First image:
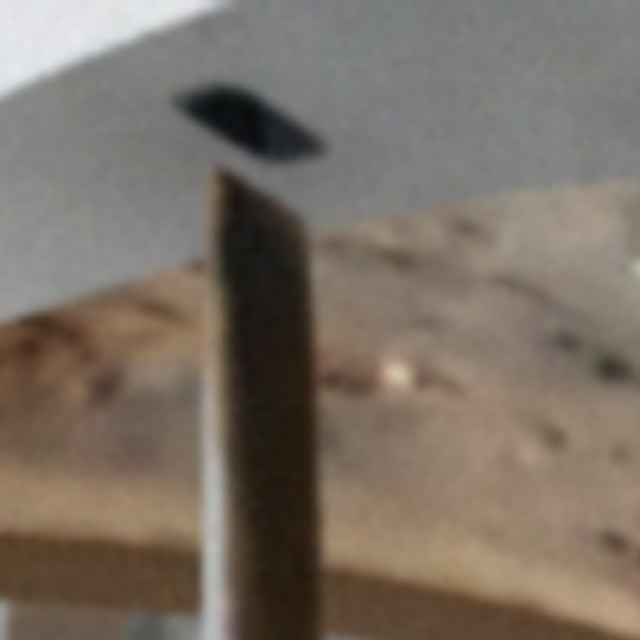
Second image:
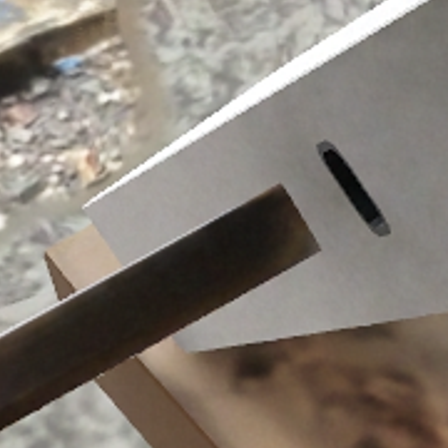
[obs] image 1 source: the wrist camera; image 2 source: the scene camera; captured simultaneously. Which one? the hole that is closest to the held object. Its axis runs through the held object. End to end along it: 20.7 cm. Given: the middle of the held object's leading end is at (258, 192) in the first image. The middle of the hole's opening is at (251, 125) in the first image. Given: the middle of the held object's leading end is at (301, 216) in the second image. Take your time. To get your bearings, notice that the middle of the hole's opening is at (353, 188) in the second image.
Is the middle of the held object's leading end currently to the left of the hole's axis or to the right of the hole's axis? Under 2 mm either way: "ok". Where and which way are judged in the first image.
ok

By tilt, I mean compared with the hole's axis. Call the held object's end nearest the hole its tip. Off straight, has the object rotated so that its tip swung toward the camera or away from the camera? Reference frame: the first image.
Away from the camera

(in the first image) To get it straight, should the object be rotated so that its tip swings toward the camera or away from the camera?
Toward the camera

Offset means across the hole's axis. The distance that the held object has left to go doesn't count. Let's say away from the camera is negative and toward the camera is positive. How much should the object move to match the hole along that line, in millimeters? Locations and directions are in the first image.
-1.5 mm

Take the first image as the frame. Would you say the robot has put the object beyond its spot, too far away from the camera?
No
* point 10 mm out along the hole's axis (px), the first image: (255, 229)
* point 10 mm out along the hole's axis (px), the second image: (285, 238)
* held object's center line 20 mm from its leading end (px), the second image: (152, 298)
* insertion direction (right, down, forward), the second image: [0.79, -0.56, 0.27]
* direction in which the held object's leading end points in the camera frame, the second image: [0.83, -0.44, 0.35]
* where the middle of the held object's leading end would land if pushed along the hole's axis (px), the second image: (351, 179)
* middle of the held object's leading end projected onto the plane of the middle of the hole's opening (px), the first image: (255, 115)

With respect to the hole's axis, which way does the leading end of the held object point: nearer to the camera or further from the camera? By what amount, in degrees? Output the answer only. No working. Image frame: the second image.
further, 6 deg

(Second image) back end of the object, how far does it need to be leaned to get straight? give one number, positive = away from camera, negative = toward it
+6°

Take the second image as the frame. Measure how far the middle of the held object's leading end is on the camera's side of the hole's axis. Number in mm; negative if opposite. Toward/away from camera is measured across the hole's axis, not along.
1.2

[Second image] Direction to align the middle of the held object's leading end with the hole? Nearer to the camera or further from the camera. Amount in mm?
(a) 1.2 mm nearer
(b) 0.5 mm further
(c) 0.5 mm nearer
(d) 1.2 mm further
d

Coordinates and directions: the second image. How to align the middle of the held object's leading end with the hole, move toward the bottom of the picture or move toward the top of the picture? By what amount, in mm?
down, 1.0 mm
